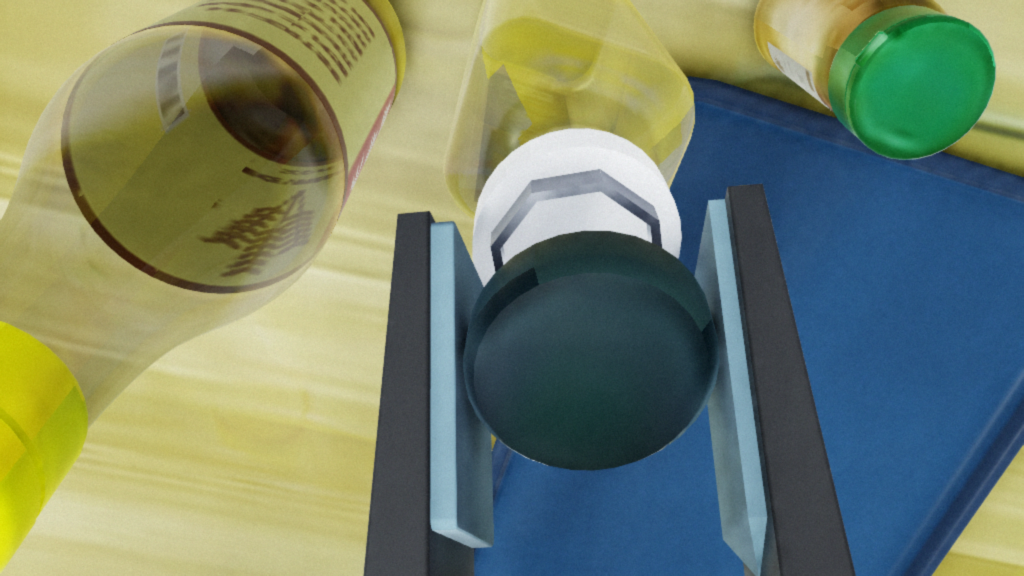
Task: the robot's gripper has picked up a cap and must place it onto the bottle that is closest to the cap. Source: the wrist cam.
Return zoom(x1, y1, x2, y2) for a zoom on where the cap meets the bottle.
zoom(280, 96, 760, 576)
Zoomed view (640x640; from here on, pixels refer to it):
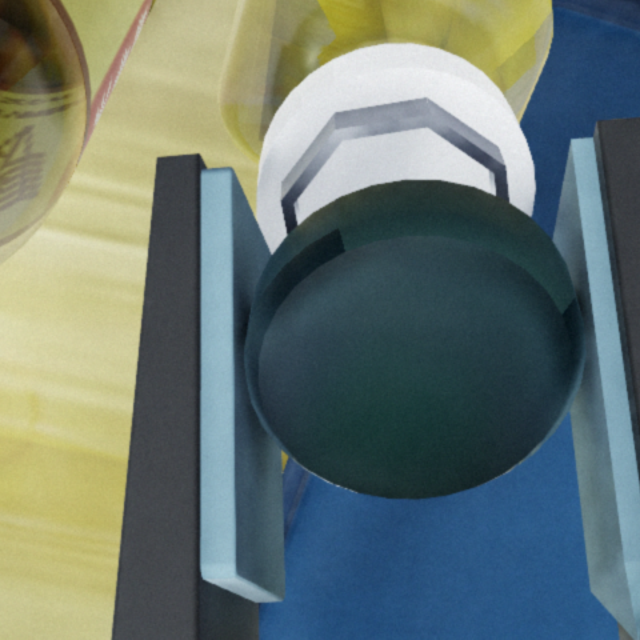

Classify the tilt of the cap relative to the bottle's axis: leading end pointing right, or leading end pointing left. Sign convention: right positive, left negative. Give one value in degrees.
3

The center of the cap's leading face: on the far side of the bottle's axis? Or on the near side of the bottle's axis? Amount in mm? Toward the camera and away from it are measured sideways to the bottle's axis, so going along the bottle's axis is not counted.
Far side, 2 mm
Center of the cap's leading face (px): [411, 326]
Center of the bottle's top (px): [398, 226]
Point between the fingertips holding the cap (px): [403, 209]
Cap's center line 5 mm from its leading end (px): [412, 352]
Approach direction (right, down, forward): [0.01, -0.45, 0.89]
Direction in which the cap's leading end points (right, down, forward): [0.07, -0.45, 0.89]
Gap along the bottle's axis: 19 mm
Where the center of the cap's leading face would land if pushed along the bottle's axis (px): [399, 241]
